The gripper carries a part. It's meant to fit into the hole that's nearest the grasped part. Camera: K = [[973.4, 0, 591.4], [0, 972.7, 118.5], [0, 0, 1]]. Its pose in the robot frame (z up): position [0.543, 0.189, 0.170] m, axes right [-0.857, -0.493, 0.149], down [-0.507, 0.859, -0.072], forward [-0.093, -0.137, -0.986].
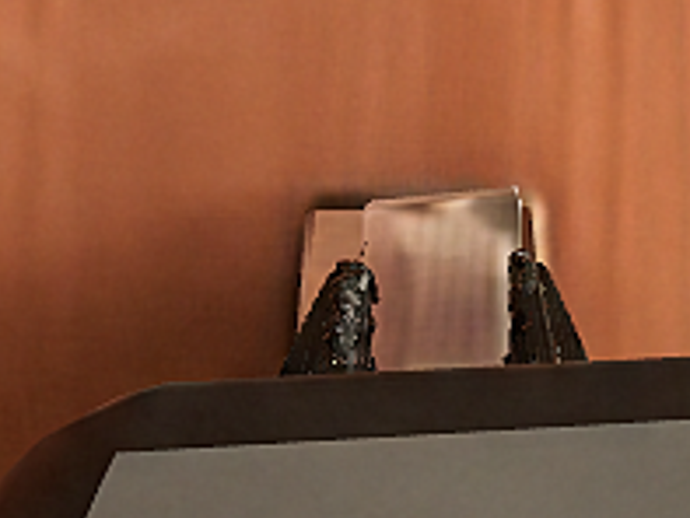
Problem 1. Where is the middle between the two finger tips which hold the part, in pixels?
(440, 285)
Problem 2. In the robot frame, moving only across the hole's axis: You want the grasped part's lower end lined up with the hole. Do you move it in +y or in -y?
+y
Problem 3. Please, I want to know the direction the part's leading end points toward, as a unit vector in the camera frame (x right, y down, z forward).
[-0.13, -0.11, 0.99]
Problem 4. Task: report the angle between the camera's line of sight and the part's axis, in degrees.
17 degrees
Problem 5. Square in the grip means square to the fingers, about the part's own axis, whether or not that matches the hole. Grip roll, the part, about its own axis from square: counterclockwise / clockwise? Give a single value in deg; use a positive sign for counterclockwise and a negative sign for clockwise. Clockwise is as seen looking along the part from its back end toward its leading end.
1
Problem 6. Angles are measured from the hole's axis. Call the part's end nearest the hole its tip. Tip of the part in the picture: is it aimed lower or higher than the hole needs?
higher
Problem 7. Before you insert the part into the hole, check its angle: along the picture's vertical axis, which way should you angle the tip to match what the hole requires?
Down
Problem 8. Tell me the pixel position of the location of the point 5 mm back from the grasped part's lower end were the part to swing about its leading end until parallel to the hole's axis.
(441, 308)
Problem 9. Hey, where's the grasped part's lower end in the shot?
(441, 304)
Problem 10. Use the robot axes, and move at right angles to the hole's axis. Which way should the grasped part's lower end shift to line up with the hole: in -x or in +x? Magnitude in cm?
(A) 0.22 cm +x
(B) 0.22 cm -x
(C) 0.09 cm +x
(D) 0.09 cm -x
A
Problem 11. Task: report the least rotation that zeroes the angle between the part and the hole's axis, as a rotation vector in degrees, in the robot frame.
[9, 4, 0]
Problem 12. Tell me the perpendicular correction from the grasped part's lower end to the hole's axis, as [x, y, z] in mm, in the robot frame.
[2.2, 2.9, 0.0]
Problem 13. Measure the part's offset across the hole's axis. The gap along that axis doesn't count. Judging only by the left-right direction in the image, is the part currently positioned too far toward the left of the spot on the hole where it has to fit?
No
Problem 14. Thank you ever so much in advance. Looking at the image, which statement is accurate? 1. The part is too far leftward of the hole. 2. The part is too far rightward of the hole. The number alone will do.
2
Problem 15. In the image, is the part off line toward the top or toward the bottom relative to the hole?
Toward the top
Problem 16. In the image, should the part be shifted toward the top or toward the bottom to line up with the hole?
Toward the bottom
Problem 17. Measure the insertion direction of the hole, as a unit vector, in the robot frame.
[0.00, 0.00, -1.00]
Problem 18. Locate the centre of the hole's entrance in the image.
(417, 311)
